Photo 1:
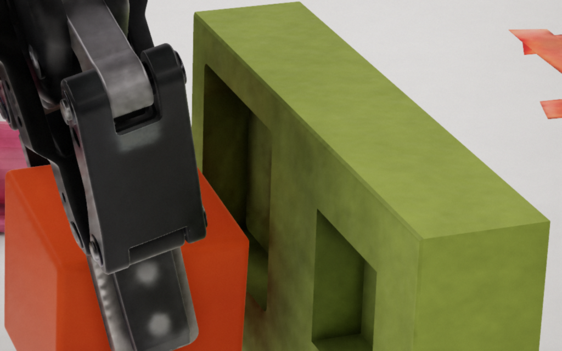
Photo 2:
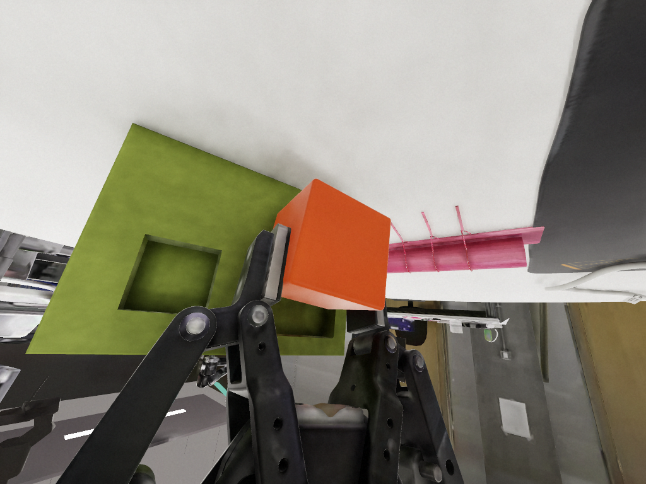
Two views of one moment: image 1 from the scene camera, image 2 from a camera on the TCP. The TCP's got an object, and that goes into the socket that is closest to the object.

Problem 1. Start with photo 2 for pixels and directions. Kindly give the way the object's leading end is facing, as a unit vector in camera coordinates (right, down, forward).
[-0.52, 0.24, 0.82]
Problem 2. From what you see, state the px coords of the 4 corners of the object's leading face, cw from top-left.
[277, 212], [340, 239], [328, 309], [254, 290]
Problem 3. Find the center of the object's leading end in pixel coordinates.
[303, 261]
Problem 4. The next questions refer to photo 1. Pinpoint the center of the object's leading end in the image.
[212, 271]
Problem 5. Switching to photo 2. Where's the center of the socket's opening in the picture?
[305, 295]
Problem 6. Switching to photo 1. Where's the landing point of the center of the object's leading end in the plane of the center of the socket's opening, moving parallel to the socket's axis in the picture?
[244, 267]
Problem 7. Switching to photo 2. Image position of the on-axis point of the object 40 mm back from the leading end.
[339, 248]
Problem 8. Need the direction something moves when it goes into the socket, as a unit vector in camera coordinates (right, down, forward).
[-0.53, 0.23, 0.82]
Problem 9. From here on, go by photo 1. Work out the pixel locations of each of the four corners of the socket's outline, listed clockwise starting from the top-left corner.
[204, 61], [272, 132], [266, 314], [201, 233]
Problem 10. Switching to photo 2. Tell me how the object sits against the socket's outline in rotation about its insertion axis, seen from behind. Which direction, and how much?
Clockwise, 6.2 degrees
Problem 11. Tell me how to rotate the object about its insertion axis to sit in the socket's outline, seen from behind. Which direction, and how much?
Counterclockwise, 6.2 degrees
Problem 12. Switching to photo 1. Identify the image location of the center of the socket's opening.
[234, 185]
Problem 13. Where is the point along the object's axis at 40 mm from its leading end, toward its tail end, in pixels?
[66, 294]
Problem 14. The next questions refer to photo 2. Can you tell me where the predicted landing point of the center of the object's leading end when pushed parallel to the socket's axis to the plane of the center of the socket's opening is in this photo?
[296, 263]
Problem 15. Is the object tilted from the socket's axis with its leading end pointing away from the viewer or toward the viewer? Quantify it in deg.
away, 0.5°
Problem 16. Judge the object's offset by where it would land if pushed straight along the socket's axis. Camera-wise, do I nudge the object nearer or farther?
farther
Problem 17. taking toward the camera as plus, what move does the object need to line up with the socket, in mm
-2 mm
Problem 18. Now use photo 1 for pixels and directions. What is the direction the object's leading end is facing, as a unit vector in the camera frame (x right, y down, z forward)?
[0.93, -0.13, 0.35]
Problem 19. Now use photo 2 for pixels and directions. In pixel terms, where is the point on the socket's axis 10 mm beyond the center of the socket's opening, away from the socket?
[312, 294]
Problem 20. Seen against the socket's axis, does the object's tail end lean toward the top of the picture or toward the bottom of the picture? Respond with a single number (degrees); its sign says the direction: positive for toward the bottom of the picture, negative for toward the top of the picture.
-0.7
